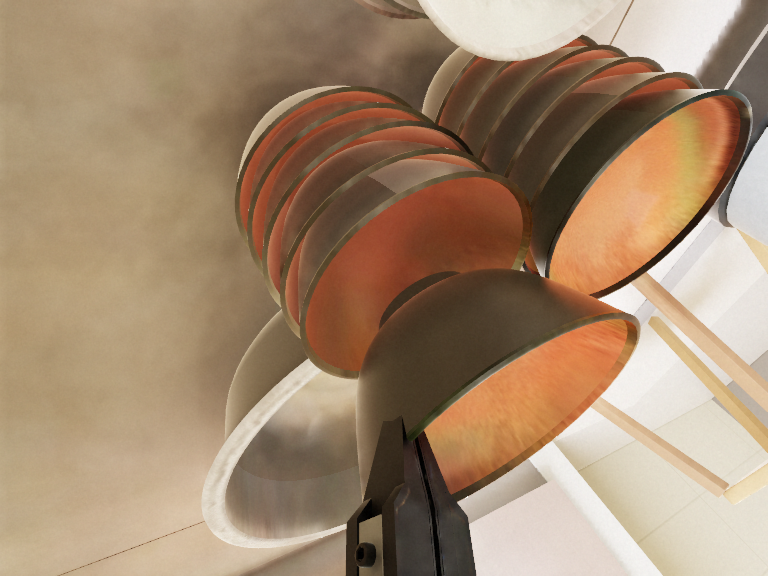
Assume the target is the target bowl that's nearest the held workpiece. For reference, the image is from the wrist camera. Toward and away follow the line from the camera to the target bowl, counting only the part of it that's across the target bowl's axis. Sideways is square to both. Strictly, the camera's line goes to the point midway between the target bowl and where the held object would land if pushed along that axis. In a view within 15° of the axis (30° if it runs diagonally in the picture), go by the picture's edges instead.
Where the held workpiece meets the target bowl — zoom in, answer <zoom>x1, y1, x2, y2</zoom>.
<zoom>220, 20, 620, 420</zoom>
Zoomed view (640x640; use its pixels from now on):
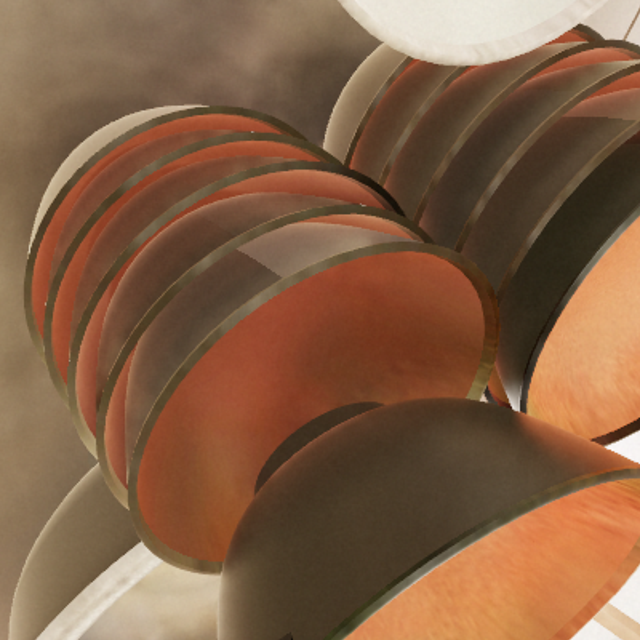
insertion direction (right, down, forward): [-0.47, -0.64, 0.61]
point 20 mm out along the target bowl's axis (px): (367, 481)
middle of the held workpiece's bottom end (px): (330, 465)
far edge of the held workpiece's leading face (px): (357, 497)

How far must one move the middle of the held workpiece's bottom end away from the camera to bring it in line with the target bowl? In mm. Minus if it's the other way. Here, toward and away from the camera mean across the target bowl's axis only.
-5.2
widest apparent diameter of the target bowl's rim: 413 px
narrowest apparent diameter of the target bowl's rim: 237 px

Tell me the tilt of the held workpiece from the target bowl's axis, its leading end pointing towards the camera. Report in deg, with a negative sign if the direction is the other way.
0
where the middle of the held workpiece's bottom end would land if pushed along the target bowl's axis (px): (321, 453)

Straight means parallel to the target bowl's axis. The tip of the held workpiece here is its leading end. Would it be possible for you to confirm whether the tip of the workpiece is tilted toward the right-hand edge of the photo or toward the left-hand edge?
It is tilted toward the right-hand edge.

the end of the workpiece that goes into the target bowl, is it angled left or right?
right
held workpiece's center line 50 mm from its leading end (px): (428, 604)
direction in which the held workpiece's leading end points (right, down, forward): [-0.44, -0.66, 0.61]
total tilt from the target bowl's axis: 2°
